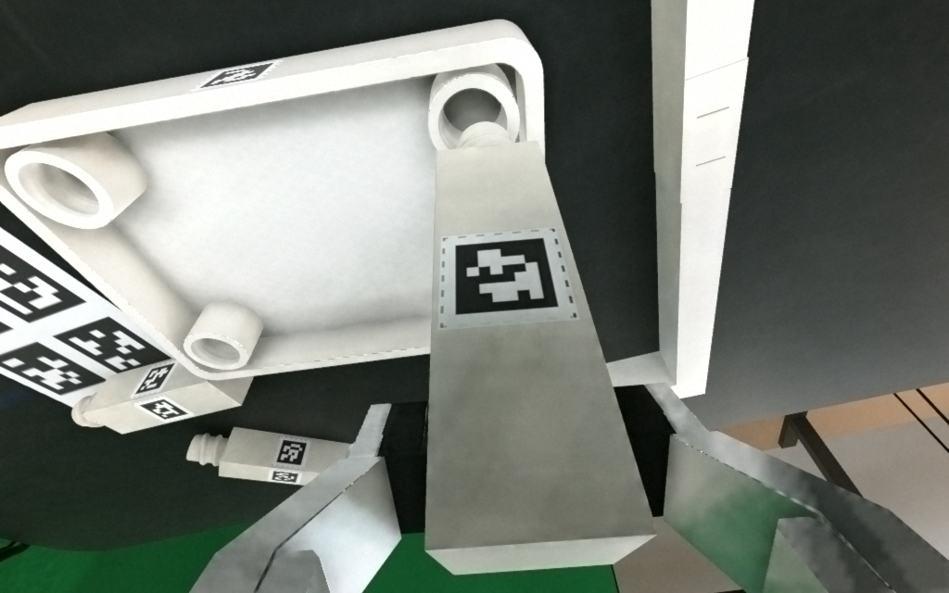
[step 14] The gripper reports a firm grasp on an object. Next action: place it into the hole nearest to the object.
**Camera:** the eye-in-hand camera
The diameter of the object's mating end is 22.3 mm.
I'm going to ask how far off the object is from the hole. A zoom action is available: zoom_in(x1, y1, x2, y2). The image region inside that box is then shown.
zoom_in(320, 0, 640, 320)
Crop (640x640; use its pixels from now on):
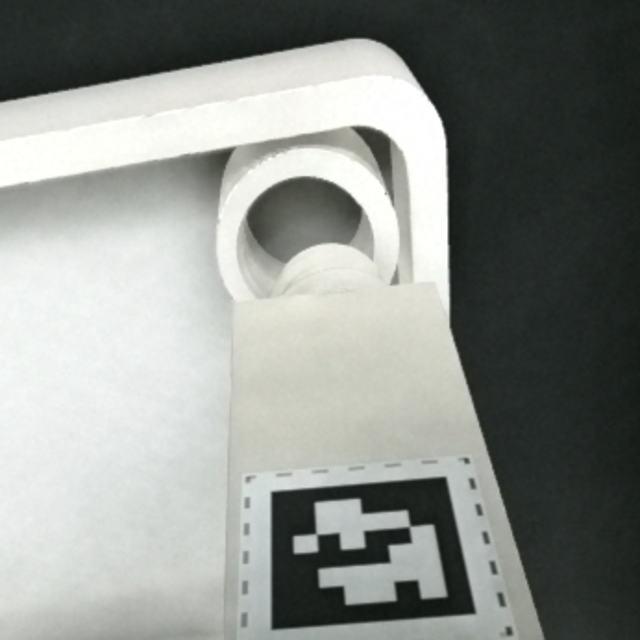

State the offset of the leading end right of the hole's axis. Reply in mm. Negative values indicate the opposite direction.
+3.0

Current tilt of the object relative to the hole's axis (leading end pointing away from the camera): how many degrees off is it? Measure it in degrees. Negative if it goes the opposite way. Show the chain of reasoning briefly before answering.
If it were straight, the object would be seen about 23° from end-on
It's seen about 29° from end-on
Its rear end leans 29 - 23 = 6° away from the camera, so its leading end points toward the camera
=> -6

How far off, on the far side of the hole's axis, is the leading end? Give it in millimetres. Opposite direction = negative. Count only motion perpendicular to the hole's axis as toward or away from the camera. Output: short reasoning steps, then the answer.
Leading end at (328, 295), hole at (305, 251)
Gap along the axis ≈ 2.5 mm
Pushed straight in, it lands at (327, 289)
Its miss has a component of 41.8 px away from the camera
Scale that way ≈ 5.54 px/mm
Offset = 41.8 / 5.54 = 7.5 mm
=> +7.5
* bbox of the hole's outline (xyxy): [237, 177, 373, 316]
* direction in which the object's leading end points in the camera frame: [-0.05, -0.76, 0.65]
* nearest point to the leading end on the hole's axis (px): (306, 256)
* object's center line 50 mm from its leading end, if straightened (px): (353, 449)
